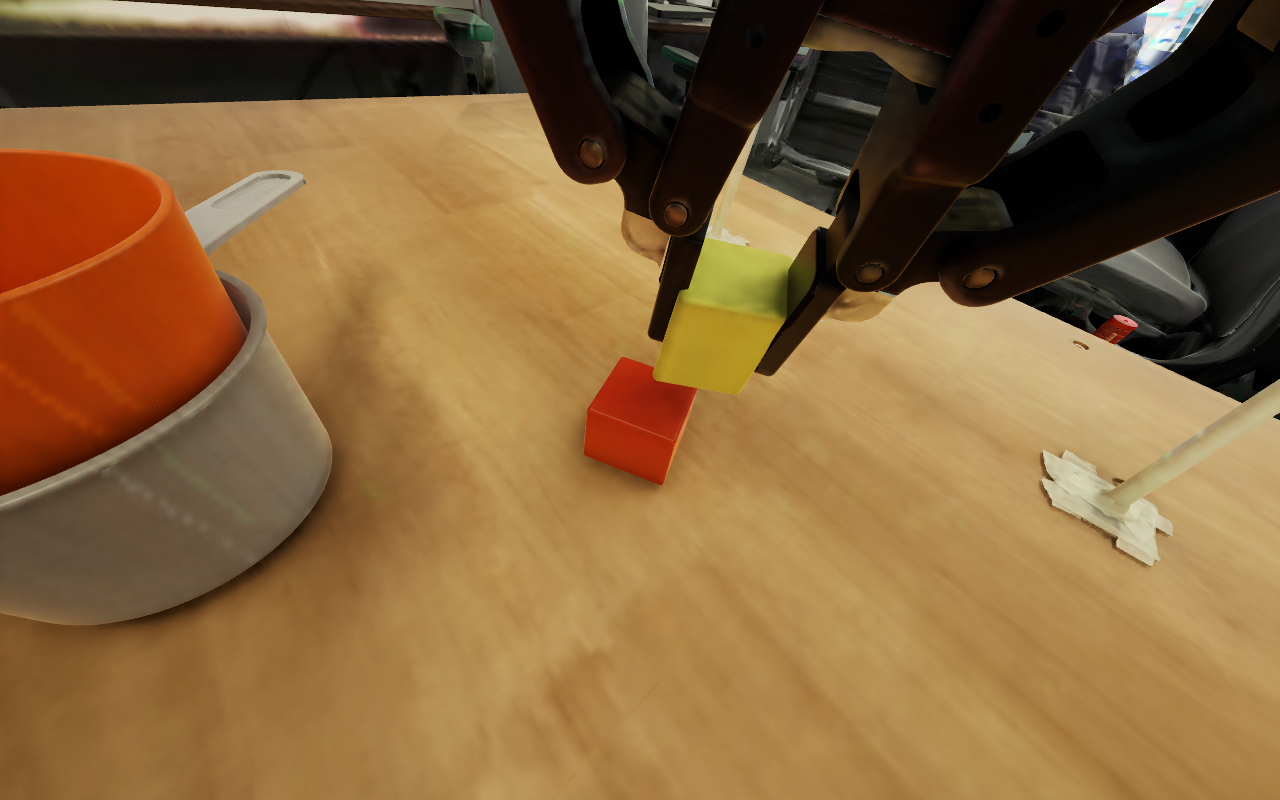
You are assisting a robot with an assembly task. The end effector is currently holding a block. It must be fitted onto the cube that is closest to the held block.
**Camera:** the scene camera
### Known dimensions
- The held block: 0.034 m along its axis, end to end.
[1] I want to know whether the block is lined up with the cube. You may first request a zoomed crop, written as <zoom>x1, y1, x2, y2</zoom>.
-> <zoom>530, 210, 850, 530</zoom>
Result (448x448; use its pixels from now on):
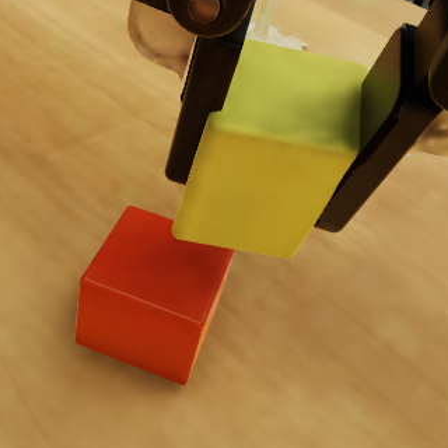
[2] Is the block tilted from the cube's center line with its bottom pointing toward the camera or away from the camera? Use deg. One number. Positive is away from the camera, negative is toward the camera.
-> 8
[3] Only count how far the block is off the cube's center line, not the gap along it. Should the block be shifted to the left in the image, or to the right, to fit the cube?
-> It should be shifted to the left.
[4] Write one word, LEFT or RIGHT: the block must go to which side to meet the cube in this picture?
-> LEFT
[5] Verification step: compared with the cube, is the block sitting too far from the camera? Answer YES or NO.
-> YES
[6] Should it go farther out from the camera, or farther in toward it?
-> Farther in toward the camera, 5.2 mm.
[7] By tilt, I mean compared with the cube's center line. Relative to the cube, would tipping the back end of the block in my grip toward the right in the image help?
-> No
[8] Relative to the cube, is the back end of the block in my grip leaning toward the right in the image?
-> Yes
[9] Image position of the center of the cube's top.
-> (162, 258)
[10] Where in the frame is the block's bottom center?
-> (241, 205)
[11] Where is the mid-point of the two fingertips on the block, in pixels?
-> (255, 175)
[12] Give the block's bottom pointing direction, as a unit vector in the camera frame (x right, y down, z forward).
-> [-0.17, 0.55, 0.82]
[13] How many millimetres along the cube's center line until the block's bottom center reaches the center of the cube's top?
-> 18.8 mm
